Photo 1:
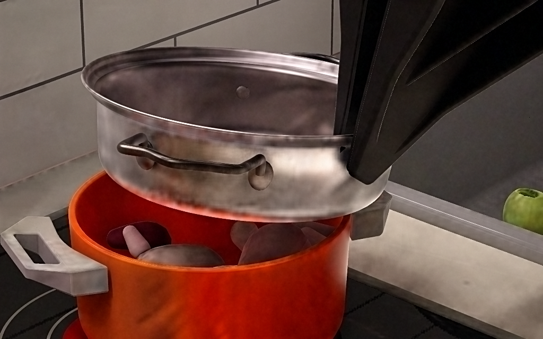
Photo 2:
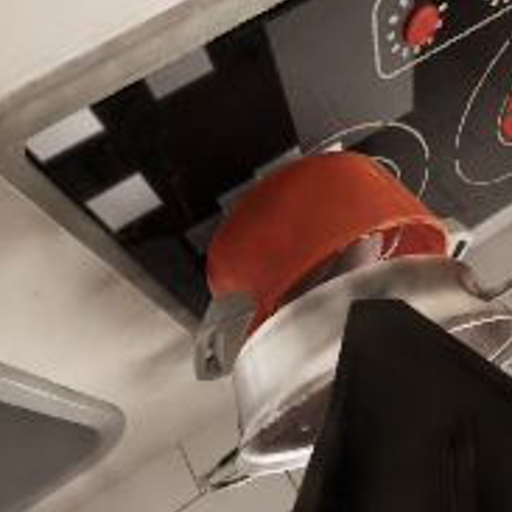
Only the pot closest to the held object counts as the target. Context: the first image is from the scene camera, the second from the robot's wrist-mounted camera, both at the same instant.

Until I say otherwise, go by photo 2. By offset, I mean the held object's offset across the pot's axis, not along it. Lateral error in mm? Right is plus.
-4.2 mm

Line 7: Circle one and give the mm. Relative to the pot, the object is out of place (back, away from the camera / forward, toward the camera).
Forward, toward the camera, 7.9 mm

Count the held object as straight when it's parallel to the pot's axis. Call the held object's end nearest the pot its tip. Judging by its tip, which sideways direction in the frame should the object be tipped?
Left

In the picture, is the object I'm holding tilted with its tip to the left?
No
